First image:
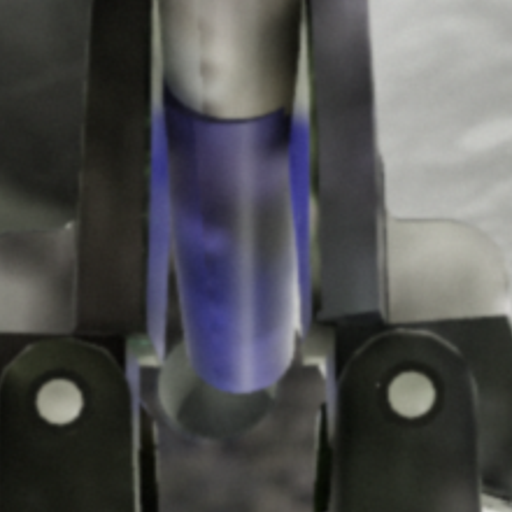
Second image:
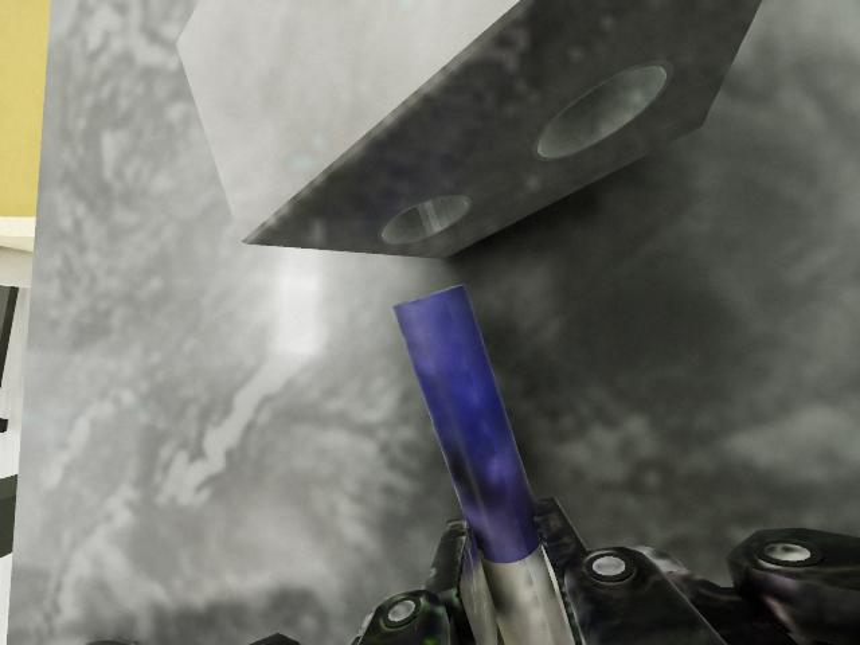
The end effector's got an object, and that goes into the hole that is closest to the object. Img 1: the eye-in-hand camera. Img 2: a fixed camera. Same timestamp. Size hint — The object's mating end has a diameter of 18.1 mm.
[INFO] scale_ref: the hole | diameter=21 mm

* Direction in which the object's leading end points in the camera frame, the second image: [-0.33, -0.94, -0.08]
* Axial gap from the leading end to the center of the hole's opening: 15.6 mm
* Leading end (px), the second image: (427, 293)

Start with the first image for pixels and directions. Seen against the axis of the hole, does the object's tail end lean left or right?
Right

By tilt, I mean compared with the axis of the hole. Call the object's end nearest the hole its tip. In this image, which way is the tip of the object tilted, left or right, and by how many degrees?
Left, 3 degrees
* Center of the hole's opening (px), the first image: (217, 383)
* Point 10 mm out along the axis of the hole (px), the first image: (212, 363)
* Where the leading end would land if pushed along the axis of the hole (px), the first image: (245, 378)
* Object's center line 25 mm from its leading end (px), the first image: (232, 260)
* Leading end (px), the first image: (240, 346)
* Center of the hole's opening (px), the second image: (425, 222)
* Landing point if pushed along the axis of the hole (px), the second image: (405, 231)
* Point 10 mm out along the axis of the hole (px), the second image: (439, 262)

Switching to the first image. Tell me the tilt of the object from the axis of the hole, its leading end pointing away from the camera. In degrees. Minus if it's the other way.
-8

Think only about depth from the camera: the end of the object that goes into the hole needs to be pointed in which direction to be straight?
Away from the camera
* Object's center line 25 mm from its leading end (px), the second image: (462, 392)
